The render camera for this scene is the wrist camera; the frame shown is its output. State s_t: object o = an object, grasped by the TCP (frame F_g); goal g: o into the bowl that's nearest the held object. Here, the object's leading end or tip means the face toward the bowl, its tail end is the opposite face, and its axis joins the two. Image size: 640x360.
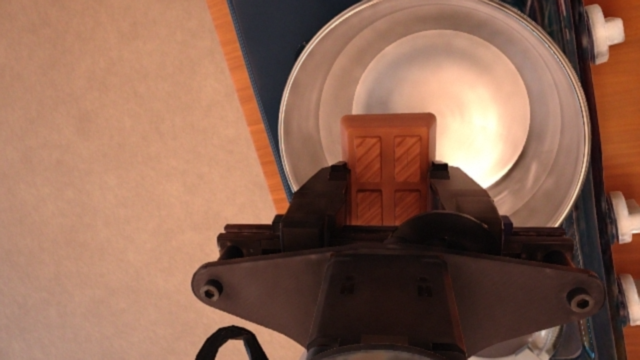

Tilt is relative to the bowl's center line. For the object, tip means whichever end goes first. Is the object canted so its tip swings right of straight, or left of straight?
Left

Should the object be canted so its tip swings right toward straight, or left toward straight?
Right

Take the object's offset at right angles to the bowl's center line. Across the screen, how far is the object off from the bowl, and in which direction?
8.3 mm to the left

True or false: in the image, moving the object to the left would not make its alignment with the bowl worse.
False

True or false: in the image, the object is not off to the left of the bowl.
False

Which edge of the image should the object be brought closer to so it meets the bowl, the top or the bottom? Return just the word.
top

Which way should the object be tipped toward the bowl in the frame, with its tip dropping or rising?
dropping
